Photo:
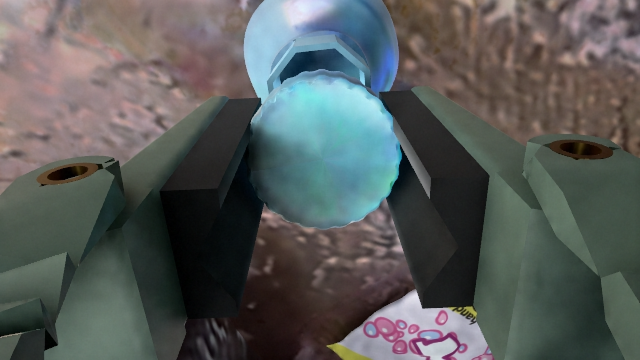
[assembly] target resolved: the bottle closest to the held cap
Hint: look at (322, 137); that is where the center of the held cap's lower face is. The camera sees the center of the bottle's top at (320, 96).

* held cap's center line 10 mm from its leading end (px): (322, 147)
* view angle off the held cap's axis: 12 degrees
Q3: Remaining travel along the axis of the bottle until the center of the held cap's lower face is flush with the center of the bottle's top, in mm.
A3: Can't tell exactly when looking along the axis: probably 0 to 12 mm. A look from the side would help.
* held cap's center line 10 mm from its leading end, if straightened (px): (322, 153)
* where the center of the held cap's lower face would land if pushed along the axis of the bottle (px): (322, 129)
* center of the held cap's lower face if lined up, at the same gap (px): (320, 103)
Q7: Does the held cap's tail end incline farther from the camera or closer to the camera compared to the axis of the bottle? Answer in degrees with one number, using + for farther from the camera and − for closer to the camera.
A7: -7
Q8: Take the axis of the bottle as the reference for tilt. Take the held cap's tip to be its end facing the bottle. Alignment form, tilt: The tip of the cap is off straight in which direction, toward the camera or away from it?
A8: The tip is off straight by 7° away from the camera.
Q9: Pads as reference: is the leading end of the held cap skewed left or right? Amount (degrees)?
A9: 0 degrees
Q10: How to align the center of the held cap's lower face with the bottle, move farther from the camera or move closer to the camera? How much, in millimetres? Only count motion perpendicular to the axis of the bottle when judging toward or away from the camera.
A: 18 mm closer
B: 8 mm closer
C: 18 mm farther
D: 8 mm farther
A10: B
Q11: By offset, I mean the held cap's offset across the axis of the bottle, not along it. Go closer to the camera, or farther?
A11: Closer.
